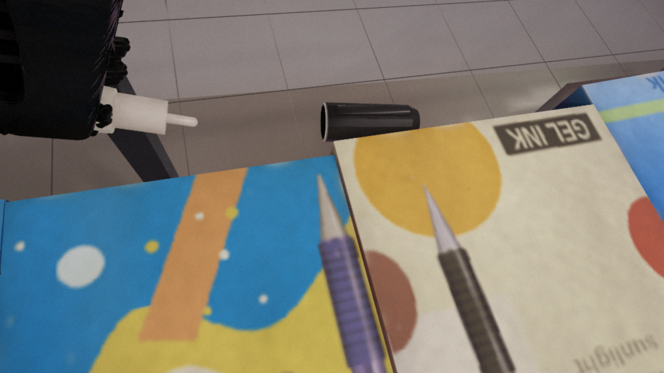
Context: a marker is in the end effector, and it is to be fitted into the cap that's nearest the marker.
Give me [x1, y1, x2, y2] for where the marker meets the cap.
[70, 0, 430, 360]
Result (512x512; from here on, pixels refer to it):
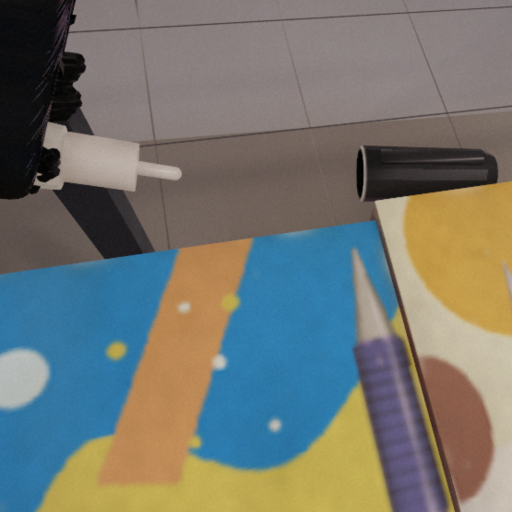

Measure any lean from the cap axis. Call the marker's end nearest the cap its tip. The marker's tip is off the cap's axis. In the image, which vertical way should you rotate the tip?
Up

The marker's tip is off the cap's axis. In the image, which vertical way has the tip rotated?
Down

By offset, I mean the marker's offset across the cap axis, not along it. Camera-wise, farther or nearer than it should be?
Nearer

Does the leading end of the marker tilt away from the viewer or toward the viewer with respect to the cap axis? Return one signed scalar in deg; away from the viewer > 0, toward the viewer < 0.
12

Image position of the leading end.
x=181, y=174

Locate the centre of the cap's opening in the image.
x=359, y=173

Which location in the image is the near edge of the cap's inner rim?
x=363, y=173

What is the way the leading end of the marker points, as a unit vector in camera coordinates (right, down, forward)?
[0.92, 0.10, 0.38]

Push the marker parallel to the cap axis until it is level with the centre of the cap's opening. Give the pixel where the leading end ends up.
x=367, y=175

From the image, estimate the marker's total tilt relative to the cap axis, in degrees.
15°
